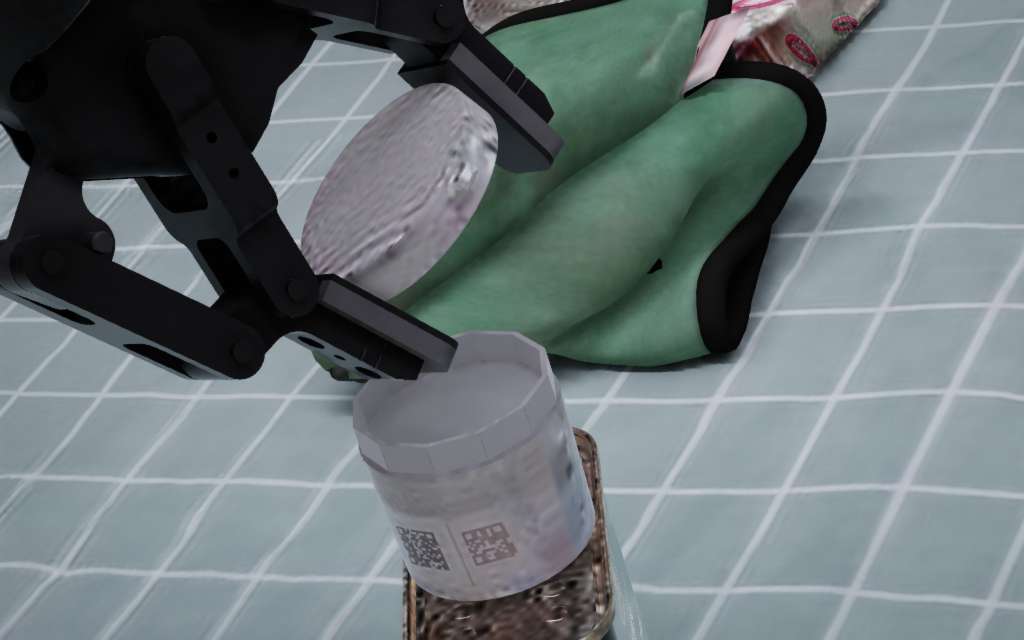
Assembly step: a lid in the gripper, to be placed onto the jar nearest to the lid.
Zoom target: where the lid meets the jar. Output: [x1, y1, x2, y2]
[220, 0, 790, 570]
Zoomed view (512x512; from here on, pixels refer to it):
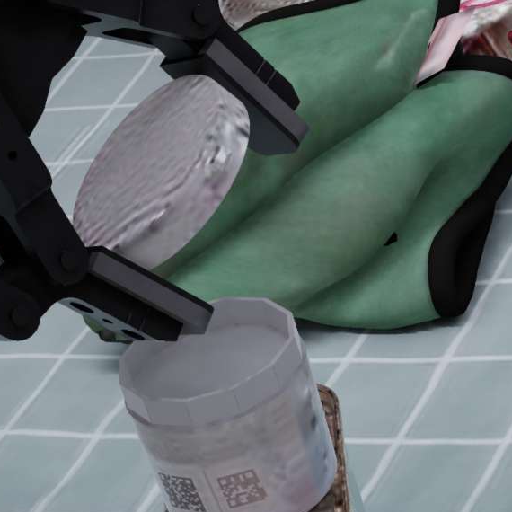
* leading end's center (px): [174, 185]
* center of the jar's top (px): [205, 347]
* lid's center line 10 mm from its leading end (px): [146, 164]
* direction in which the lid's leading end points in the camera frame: [0.70, 0.52, 0.48]

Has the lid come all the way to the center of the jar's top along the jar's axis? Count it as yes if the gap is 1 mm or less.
no
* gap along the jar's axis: 45.4 mm
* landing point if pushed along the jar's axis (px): [224, 332]

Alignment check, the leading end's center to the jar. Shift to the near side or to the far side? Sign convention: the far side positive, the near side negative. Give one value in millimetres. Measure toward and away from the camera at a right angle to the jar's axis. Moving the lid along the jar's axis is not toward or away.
-4.5

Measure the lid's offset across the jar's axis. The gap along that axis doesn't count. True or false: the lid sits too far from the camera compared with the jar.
True

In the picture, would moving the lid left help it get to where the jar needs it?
Yes

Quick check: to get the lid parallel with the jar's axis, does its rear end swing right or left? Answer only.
right

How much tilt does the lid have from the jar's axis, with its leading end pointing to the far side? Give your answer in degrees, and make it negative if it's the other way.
+4
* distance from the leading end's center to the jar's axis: 7.4 mm
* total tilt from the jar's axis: 31°
